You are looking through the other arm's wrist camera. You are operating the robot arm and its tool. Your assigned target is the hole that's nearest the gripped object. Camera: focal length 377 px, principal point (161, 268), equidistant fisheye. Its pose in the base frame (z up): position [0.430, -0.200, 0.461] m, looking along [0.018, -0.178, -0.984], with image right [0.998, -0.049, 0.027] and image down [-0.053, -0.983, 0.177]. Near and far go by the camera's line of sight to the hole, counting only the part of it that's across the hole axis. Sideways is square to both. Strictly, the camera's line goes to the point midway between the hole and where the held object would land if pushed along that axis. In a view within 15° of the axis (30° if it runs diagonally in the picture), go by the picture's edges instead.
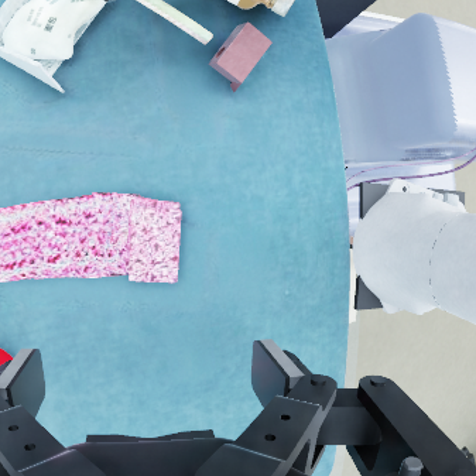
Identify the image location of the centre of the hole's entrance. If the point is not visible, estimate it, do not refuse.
(220, 52)
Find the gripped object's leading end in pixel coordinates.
(209, 40)
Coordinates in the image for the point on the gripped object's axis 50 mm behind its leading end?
(172, 15)
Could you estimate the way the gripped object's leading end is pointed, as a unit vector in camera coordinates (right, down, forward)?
[0.82, 0.49, 0.29]
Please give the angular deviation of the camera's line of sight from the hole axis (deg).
78°
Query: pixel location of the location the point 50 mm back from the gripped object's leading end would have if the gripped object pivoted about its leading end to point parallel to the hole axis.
(173, 14)
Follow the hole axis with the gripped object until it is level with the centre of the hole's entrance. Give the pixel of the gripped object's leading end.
(221, 49)
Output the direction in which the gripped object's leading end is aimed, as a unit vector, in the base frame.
[0.80, -0.57, -0.17]
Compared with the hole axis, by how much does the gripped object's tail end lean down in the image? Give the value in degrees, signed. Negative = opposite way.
1
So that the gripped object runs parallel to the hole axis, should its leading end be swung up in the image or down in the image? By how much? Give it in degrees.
Down, 1°
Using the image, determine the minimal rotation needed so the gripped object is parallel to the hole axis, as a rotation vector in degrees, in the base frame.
[4, 5, 1]
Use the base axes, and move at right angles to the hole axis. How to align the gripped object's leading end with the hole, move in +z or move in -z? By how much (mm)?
Hard to tell from this view: somewhere between 9.0 mm -z and 7.0 mm +z. A closer look or another angle would help.
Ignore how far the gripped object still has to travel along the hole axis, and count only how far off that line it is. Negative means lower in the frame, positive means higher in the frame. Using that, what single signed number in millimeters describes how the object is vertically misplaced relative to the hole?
+3.9 mm
